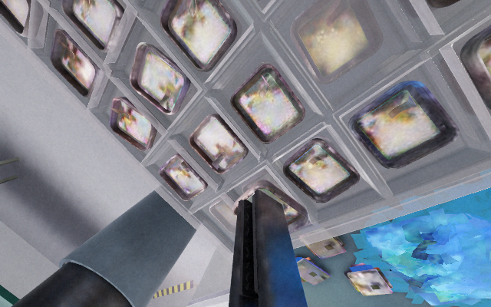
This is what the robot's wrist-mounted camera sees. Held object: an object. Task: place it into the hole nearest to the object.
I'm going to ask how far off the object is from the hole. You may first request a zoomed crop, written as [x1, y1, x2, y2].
[210, 110, 390, 290]
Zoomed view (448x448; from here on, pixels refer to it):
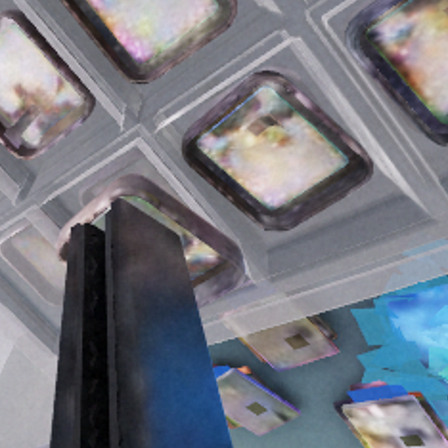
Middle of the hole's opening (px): (139, 245)
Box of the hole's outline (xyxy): [33, 144, 257, 327]
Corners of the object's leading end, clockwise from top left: (54, 231), (131, 162), (251, 251), (161, 304)
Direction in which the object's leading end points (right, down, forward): [0.19, -0.48, 0.86]
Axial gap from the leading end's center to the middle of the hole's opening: 0.014 m
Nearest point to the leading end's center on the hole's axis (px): (133, 276)
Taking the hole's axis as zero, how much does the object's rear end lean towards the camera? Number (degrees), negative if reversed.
-5
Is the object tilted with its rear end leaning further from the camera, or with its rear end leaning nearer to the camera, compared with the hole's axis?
Further
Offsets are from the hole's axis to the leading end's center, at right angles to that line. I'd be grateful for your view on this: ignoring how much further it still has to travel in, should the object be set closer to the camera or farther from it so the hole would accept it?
farther
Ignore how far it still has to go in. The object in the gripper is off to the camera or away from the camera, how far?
To the camera, 16 mm.
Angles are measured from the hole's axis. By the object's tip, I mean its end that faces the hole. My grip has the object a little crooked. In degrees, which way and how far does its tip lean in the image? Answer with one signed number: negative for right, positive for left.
5°
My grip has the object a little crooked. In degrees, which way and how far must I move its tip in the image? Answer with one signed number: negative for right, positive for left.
-5°
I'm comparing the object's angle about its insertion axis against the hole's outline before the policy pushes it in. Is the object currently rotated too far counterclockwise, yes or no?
Yes.
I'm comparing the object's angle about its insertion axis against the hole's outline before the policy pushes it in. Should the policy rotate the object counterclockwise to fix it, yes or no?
No.
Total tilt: 7°
